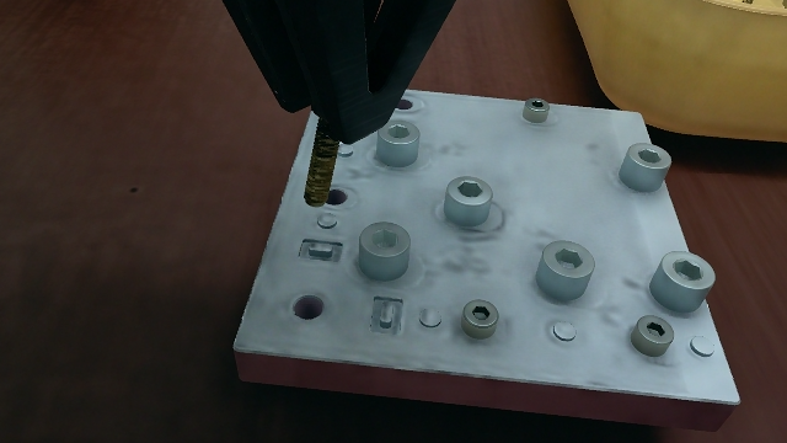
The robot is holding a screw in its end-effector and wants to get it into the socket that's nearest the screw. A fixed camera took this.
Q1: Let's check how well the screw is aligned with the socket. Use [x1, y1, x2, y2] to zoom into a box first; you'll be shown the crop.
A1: [180, 90, 440, 350]
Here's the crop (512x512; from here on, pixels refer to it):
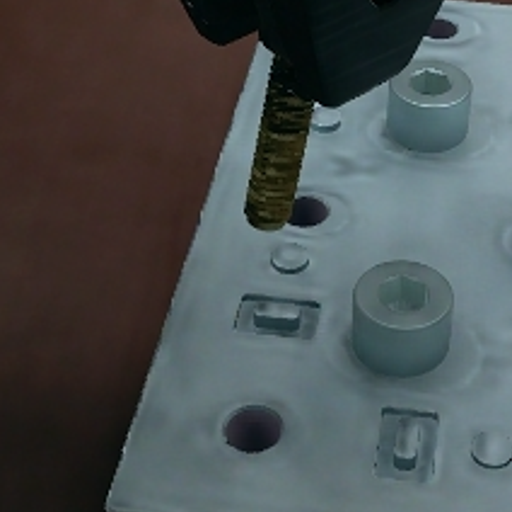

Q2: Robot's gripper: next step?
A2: Swing the screw's back end 11° to the left and 9° nearer to the camera, pivoting on its leading end. Shift the screw 2 mm to the left and 2 mm nearer to the camera. Then push it straight in.
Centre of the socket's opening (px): (253, 428)
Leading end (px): (265, 223)
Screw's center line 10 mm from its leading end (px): (282, 138)
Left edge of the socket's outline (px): (224, 430)
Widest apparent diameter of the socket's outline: 56 px
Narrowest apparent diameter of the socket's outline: 43 px
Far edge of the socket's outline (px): (252, 407)
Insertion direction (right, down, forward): [-0.06, 0.73, 0.68]
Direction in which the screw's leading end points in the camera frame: [-0.23, 0.81, 0.53]
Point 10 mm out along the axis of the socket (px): (250, 371)
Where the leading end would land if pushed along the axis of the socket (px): (271, 411)
